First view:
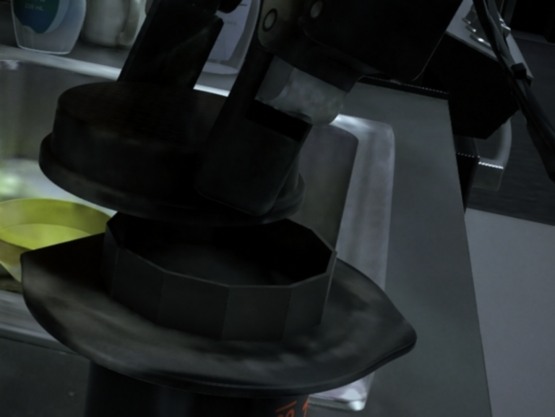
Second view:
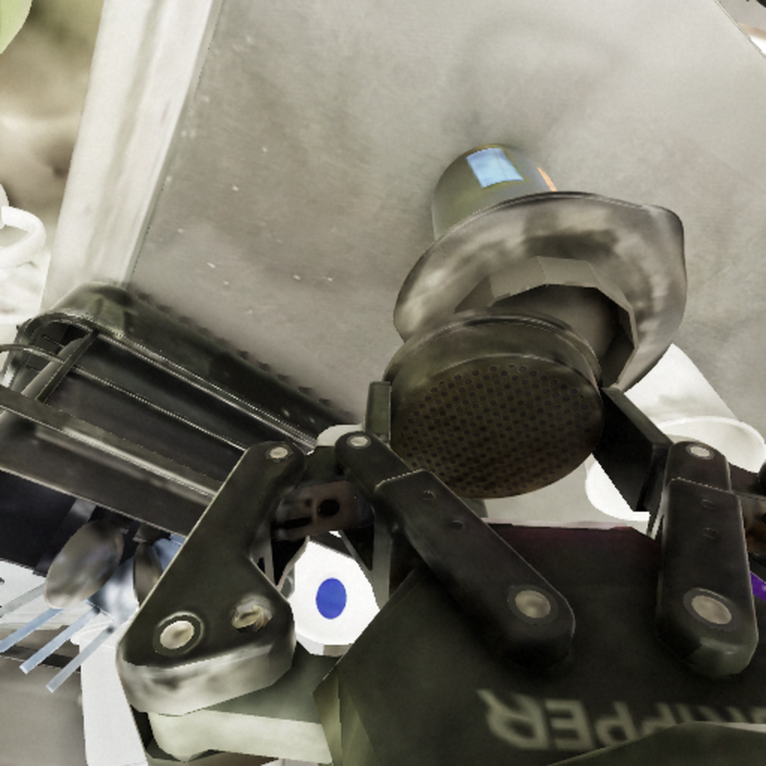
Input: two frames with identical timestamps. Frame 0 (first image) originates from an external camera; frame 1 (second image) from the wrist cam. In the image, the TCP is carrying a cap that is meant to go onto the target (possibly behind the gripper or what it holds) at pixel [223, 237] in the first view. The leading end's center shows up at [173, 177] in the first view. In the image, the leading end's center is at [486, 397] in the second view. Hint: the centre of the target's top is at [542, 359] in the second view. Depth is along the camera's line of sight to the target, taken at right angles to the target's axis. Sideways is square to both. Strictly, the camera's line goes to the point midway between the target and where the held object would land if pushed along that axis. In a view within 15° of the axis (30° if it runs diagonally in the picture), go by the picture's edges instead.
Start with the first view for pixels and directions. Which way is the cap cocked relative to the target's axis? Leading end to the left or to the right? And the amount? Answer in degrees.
0°
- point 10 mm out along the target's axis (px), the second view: [549, 378]
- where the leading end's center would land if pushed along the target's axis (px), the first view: [168, 211]
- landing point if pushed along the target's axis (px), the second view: [483, 377]
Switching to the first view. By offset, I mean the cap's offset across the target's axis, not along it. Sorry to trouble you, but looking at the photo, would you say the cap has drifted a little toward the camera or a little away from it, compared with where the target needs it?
away
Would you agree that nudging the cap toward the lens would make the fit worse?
No
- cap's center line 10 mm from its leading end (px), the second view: [491, 418]
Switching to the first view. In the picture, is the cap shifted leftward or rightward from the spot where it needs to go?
It's shifted leftward.
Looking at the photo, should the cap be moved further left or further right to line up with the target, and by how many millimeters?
Further right, 16.2 mm
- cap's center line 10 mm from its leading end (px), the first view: [179, 143]
